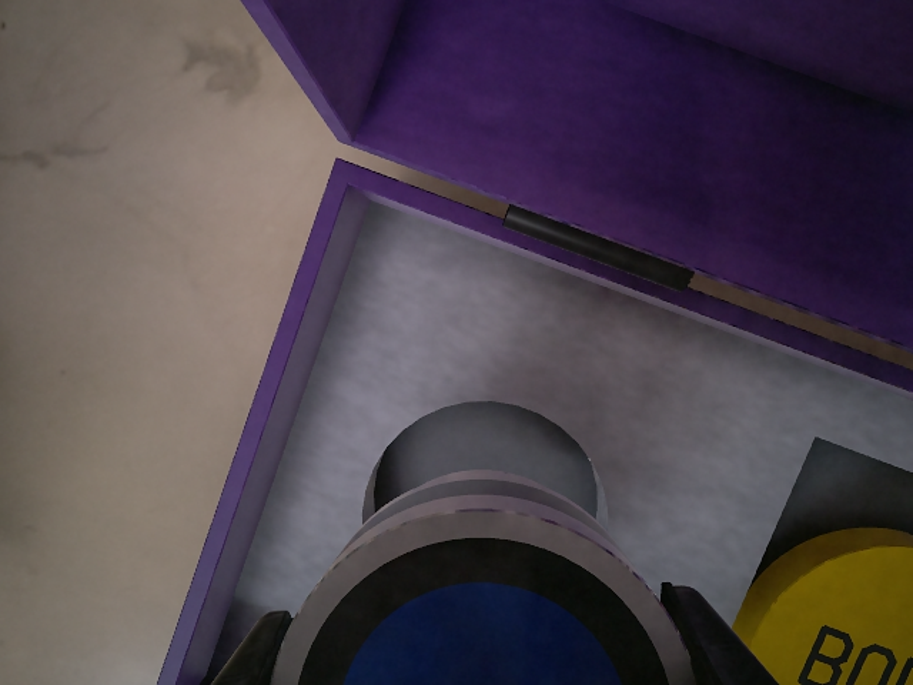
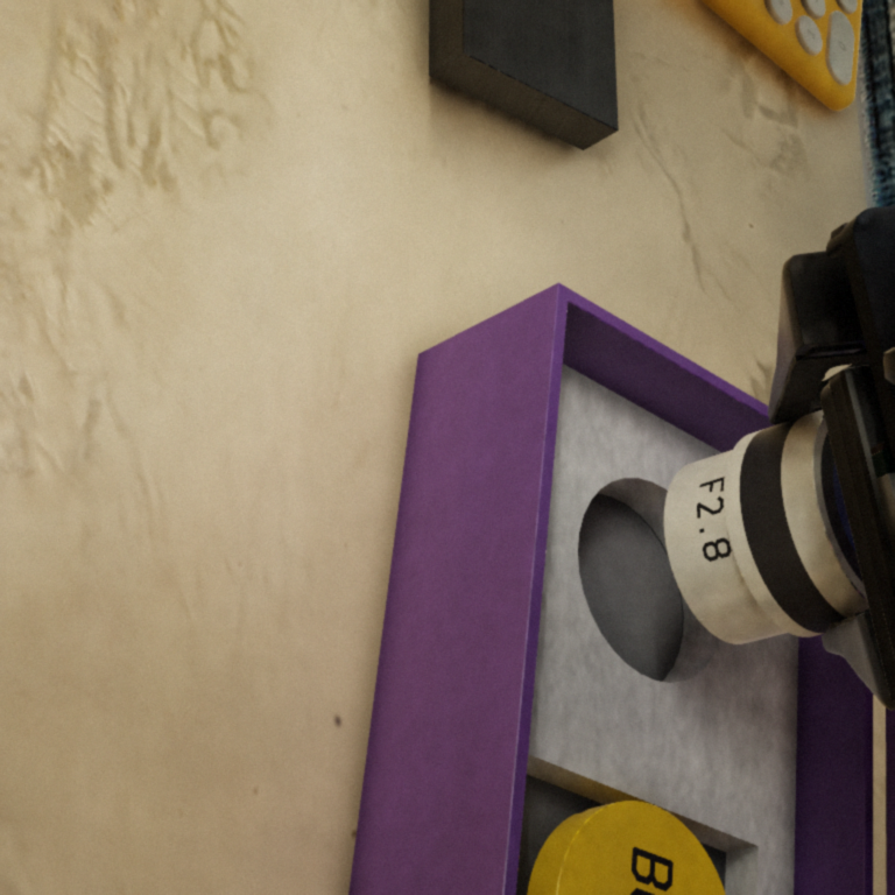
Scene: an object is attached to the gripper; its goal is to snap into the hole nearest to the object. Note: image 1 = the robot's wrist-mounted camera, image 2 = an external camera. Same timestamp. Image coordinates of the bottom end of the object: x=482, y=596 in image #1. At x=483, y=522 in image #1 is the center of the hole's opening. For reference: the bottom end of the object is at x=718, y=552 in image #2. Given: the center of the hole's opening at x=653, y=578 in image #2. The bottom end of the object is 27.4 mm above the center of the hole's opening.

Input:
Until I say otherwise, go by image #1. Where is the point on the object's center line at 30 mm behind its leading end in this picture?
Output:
x=482, y=669
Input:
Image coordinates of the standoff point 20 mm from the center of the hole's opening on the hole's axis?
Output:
x=482, y=558
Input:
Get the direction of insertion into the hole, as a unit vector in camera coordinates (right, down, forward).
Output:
[0.05, -0.09, 0.99]
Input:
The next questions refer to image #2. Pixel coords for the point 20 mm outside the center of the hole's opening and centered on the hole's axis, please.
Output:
x=708, y=560
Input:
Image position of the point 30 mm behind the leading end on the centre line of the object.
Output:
x=816, y=524
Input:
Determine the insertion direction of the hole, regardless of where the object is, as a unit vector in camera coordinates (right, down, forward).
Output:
[-0.65, 0.29, 0.70]
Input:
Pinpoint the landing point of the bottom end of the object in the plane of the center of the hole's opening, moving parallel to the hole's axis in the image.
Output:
x=642, y=578
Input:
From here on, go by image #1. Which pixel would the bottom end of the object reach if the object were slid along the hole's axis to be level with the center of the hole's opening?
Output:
x=483, y=541
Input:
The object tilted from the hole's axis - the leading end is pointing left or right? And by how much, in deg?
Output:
Left, 1°
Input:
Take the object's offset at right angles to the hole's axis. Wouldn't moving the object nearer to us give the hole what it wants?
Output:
Yes
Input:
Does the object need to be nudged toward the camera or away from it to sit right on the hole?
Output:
Toward it
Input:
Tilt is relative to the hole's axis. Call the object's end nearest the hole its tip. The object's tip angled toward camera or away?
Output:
away
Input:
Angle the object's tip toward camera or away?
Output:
toward
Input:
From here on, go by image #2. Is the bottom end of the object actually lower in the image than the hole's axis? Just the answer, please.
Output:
No
